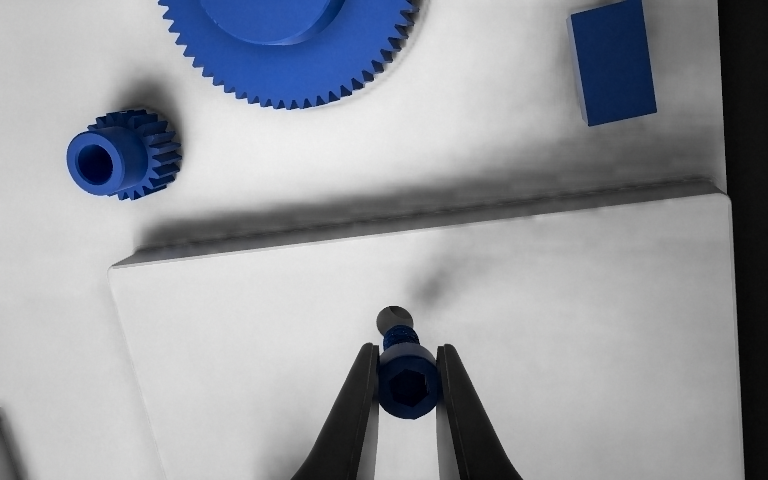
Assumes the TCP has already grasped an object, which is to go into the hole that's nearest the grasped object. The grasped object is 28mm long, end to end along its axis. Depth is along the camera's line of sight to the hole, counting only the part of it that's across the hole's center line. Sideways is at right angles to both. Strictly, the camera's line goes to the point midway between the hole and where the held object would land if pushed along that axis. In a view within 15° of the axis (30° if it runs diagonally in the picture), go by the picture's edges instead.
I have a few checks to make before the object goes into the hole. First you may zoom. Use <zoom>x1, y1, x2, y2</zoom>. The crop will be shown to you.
<zoom>320, 260, 480, 420</zoom>
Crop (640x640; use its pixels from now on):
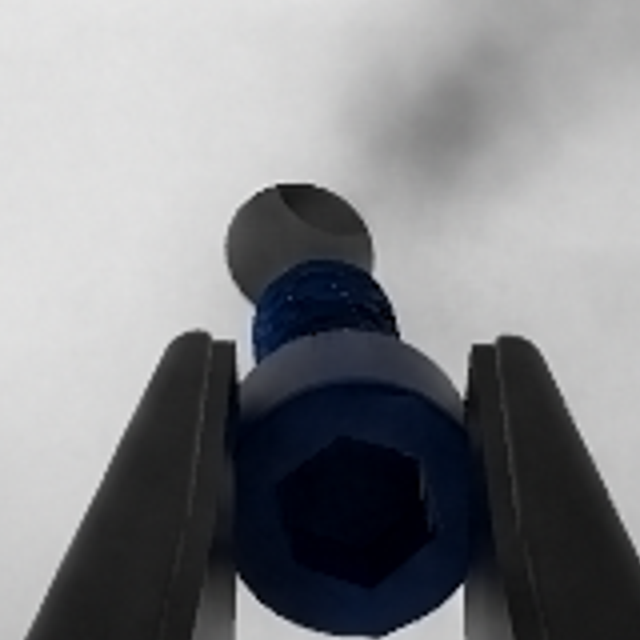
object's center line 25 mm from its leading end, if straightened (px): (227, 542)
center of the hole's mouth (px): (299, 254)
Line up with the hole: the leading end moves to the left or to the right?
left
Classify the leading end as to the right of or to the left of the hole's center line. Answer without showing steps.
right
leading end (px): (322, 325)
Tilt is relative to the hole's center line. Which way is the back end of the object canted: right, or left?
It's canted right.
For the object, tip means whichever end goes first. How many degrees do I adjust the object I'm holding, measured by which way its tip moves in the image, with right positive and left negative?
10°
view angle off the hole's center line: 26°
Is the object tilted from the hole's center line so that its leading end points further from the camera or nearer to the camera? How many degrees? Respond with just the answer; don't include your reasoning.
further, 12°
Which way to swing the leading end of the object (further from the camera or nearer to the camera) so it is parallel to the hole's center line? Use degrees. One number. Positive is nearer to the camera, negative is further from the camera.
12
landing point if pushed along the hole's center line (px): (348, 267)
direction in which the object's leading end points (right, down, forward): [-0.03, -0.15, 0.99]
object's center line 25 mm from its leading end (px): (351, 487)
